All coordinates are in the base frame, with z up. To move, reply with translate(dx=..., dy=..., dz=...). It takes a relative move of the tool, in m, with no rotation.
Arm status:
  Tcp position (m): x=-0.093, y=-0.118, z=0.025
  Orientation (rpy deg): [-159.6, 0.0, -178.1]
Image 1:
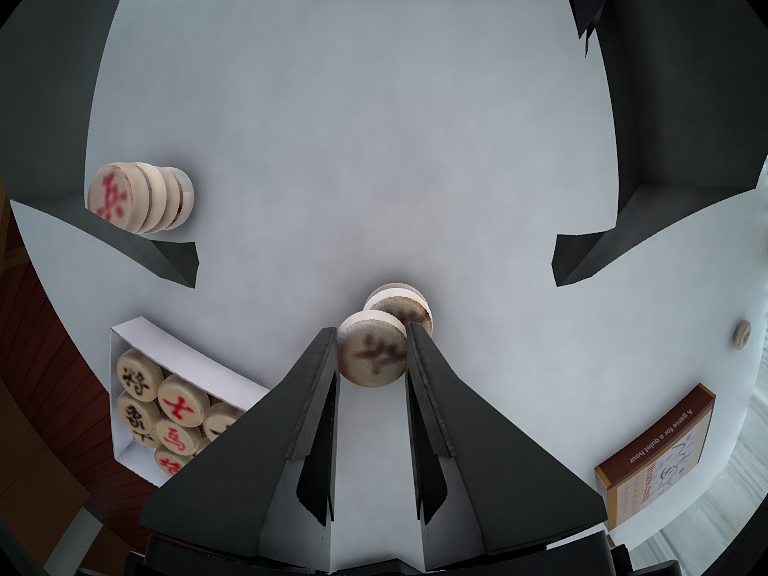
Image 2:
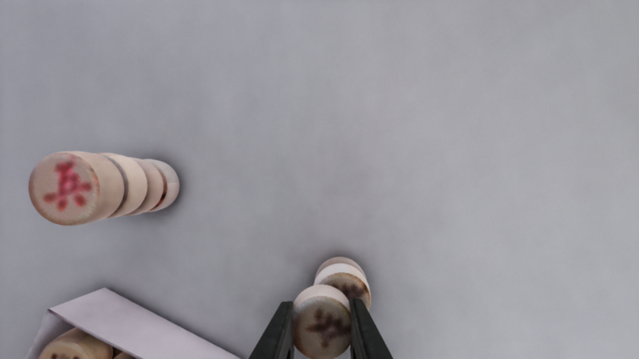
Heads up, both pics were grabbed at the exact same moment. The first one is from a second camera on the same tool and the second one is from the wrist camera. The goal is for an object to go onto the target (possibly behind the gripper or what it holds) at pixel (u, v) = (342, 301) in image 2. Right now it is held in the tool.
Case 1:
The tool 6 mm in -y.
translate(dx=0.000, dy=-0.006, dz=0.000)
